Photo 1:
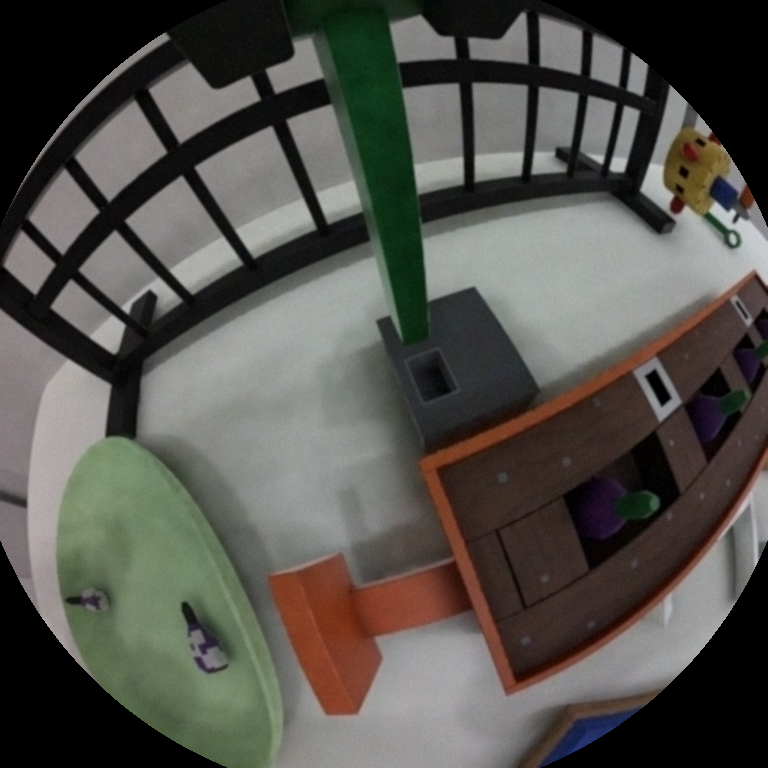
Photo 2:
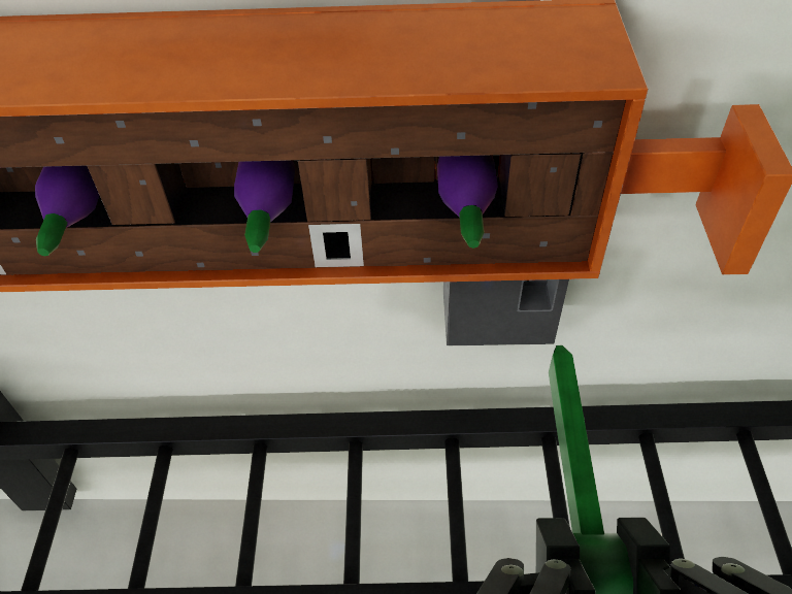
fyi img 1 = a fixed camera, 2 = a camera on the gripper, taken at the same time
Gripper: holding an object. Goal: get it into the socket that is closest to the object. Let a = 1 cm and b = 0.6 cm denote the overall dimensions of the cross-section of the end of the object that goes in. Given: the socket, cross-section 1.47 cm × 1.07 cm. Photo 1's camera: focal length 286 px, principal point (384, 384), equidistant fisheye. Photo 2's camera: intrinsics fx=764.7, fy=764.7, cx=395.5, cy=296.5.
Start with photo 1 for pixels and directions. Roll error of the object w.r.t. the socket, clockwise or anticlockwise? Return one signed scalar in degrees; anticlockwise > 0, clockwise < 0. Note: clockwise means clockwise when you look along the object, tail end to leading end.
0
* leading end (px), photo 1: (411, 336)

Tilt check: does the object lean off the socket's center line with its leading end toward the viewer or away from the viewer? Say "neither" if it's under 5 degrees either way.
neither
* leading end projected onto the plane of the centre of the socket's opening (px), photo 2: (548, 298)
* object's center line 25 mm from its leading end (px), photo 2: (569, 421)
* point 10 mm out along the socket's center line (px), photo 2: (541, 319)
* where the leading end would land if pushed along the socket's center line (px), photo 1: (417, 375)

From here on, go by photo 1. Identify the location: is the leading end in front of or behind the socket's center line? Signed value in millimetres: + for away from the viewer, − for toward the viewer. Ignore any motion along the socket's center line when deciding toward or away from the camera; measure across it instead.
+0.4
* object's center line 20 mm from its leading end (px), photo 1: (400, 273)

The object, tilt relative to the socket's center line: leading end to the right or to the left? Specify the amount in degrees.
0 degrees
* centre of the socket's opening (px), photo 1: (431, 375)
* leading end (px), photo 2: (558, 350)
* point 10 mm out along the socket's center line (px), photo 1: (430, 358)
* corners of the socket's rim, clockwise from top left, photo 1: (406, 361), (438, 349), (458, 389), (423, 403)
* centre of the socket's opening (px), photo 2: (537, 295)

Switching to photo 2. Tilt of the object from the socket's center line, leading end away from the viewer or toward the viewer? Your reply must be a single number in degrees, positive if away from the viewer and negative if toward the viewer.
0
